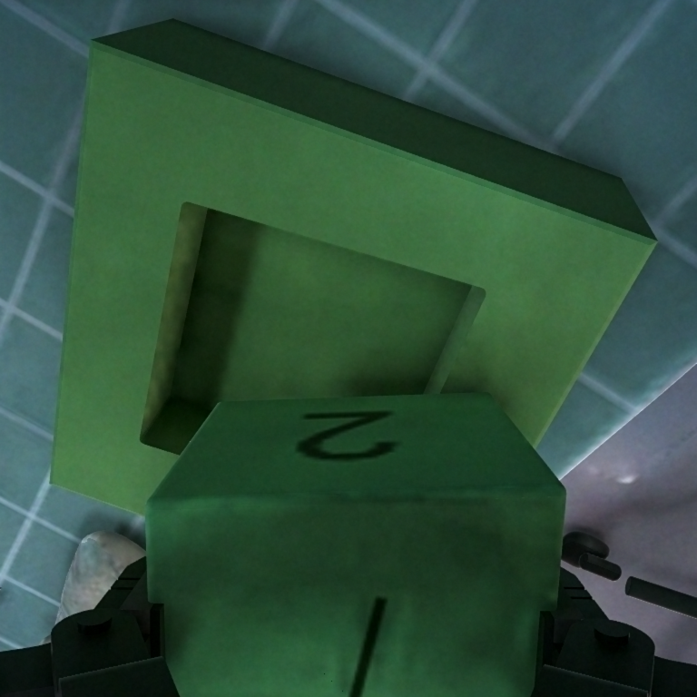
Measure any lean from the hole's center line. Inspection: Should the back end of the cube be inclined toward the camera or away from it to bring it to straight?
The back end should be inclined 21.6° away from the camera.
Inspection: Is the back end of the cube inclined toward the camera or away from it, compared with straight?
The back end is inclined 21.6° toward the camera.
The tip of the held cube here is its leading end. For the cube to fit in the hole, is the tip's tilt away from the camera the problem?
Yes
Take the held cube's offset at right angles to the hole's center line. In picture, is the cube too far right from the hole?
Yes
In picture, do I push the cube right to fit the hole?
No
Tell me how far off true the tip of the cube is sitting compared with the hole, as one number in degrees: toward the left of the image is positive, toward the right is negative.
3.3°
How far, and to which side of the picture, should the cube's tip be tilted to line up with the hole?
3.3° to the right
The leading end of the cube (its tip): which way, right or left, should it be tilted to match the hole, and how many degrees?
Right, 3.3°
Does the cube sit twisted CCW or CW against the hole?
It sits twisted 17.5° CCW.
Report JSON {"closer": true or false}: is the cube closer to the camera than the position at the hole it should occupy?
{"closer": false}
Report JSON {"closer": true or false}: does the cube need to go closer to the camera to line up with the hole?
{"closer": true}
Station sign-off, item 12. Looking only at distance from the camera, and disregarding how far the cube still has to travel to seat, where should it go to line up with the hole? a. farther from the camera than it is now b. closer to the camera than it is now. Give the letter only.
b
